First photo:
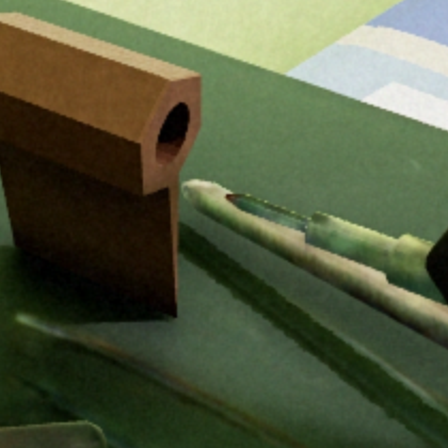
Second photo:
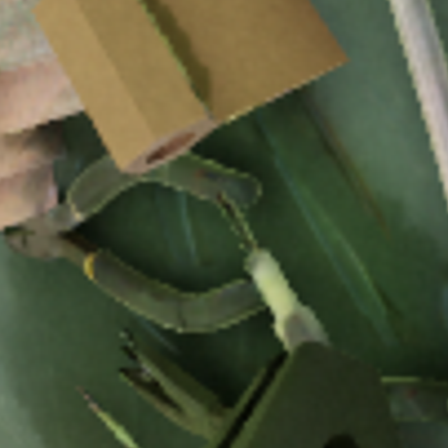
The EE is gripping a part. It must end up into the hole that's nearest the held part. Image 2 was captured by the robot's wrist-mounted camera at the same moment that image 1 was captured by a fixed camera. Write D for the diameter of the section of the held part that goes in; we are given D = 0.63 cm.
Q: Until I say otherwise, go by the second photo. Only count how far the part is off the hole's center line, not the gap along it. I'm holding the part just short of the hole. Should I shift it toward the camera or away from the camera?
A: I should shift it toward the camera.
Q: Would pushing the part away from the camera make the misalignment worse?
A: Yes
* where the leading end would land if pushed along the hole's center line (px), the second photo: [189, 142]
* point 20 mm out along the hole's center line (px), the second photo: [235, 255]
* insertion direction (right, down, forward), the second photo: [-0.52, -0.81, 0.29]
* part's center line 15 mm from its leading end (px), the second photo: [265, 272]
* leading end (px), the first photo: [226, 196]
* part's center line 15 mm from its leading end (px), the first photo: [334, 235]
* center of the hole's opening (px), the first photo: [172, 134]
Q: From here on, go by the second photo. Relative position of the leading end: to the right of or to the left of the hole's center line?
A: right
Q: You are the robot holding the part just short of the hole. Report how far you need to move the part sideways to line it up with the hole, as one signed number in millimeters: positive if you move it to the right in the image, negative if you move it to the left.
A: -3.0 mm
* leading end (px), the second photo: [219, 192]
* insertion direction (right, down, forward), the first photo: [-0.84, -0.31, 0.46]
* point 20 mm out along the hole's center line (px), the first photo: [312, 185]
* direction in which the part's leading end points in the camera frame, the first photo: [-0.83, -0.29, 0.48]
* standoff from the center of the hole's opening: 9.5 mm
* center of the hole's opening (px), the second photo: [171, 147]
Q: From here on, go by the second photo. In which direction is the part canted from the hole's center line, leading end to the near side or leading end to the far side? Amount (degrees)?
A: 0°
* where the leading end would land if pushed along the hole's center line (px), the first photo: [162, 171]
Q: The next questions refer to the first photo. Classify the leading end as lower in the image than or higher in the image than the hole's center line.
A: lower
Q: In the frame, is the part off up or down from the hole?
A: down
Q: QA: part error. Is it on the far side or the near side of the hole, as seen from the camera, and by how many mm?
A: Far side, 1.2 mm
